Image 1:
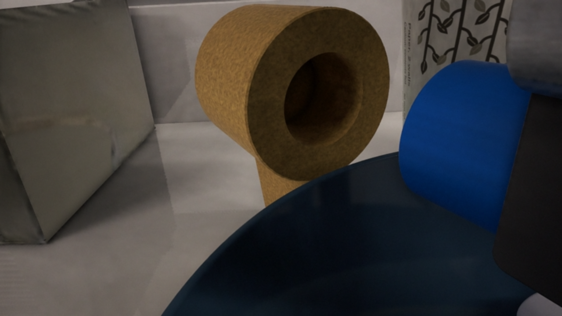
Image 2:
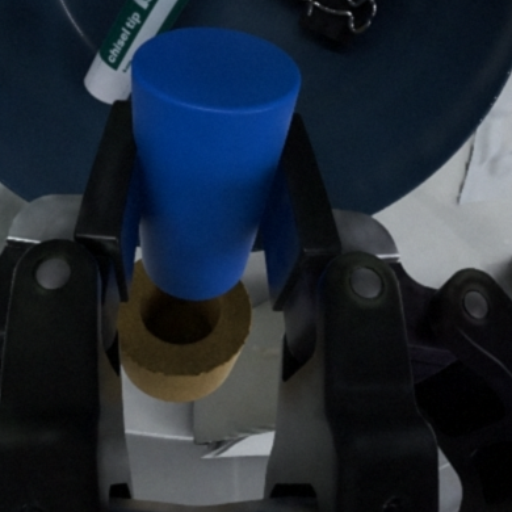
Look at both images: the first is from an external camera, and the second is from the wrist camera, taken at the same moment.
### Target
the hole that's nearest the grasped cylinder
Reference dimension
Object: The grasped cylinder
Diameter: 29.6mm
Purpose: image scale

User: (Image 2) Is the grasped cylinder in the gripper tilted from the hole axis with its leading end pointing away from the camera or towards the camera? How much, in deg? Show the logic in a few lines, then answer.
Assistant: If it were straight, the grasped cylinder would be seen about 34° from end-on
It's seen about 32° from end-on
Its tail end leans 34 - 32 = 2° towards the camera, so its leading end points away from the camera
Final answer: 2 deg away
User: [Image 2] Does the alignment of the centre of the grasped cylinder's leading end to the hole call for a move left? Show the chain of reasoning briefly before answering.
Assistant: Leading end at (194, 254), hole at (180, 307)
Gap along the axis ≈ 46.8 mm
Pushed straight in, it lands at (186, 320)
Its miss has a component of 7.6 px right
Scale that way ≈ 2.61 px/mm
Offset = 7.6 / 2.61 = 2.9 mm
Final answer: Yes
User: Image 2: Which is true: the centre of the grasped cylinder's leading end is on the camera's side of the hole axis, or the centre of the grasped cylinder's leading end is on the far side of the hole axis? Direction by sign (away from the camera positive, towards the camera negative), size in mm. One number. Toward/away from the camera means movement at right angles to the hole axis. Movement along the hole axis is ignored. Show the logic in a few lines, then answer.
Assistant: Image 2: leading end at (194, 254), hole at (180, 307)
Image 1: leading end at (447, 131), hole at (325, 102)
Let g be the gap along the axis, d the offset away from image 2's camera, and s the offset to the right in image 2
s ≈ 2.9 mm
In image 2 it looks 15.5 mm out along the axis: 0.44 g + 0.9 d - 0.02 s = 15.5
In image 1 it looks 26.1 mm out along the axis: 0.64 g + 0.32 d - 0.7 s = 26.1
Solving: g = 46.7 mm, d = -5.6 mm
Final answer: -5.6
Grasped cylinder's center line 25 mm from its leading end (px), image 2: (201, 196)
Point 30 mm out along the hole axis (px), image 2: (183, 268)
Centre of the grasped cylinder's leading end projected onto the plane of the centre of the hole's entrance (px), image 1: (319, 86)
